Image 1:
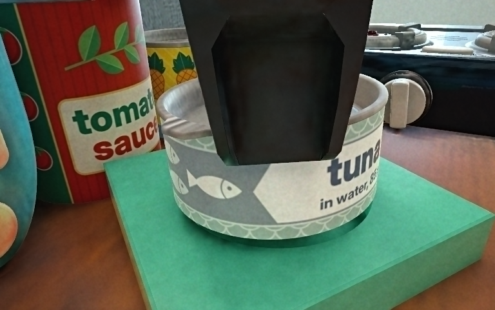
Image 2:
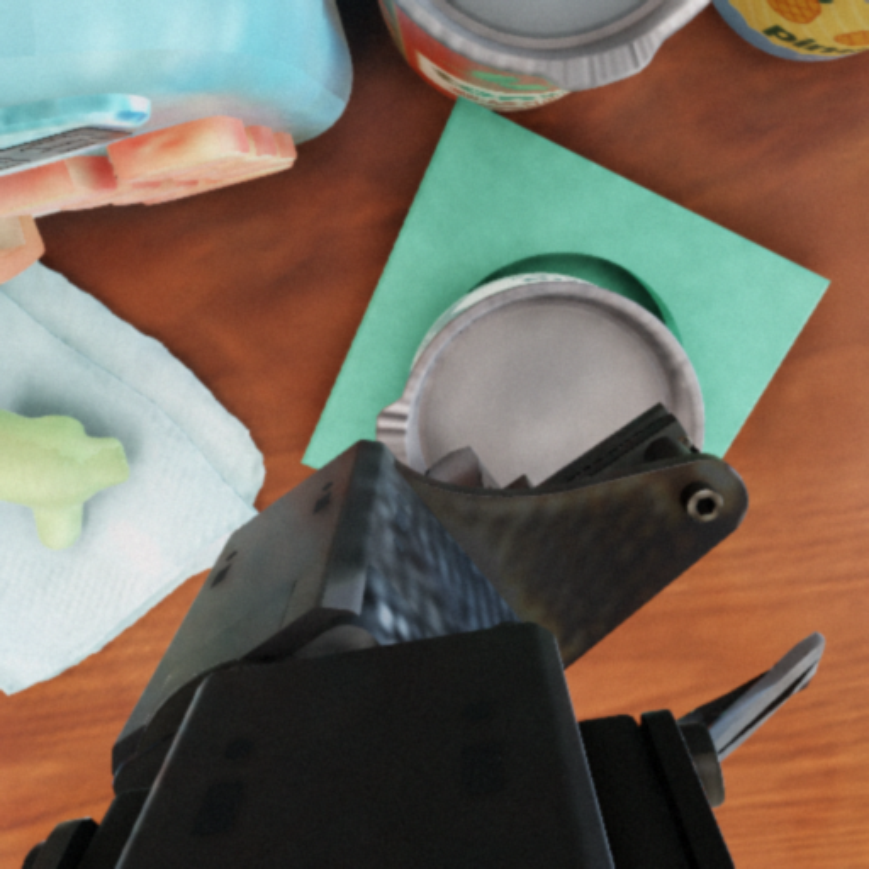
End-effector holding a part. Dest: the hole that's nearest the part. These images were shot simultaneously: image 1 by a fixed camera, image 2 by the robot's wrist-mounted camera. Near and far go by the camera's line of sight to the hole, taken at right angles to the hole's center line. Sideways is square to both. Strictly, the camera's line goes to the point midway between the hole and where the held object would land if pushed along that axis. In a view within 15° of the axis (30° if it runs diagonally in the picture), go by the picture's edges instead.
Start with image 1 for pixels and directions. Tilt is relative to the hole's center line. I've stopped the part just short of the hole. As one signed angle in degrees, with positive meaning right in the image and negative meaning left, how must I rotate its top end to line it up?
2°
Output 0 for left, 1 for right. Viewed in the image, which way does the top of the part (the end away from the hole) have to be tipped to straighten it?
1
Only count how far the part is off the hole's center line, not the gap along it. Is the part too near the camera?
Yes
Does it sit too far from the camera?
No.
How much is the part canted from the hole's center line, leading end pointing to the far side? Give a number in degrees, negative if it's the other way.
-1
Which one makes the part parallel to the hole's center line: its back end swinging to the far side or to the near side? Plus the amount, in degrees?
Near side, 1°
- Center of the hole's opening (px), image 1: [275, 185]
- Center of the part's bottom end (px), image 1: [272, 177]
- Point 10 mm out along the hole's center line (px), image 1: [275, 160]
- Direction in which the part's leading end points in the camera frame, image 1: [0.07, 0.90, 0.43]
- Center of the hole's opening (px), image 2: [556, 383]
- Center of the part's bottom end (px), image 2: [534, 404]
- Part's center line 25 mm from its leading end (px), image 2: [547, 431]
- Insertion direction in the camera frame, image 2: [0.00, -0.32, 0.95]
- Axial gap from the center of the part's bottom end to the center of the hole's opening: 7.5 mm
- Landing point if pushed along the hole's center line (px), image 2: [531, 395]
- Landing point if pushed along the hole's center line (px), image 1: [272, 196]
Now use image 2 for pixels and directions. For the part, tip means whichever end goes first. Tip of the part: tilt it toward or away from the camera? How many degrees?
Toward, 2°
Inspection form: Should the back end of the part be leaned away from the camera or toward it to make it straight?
The back end should be leaned 2° away from the camera.
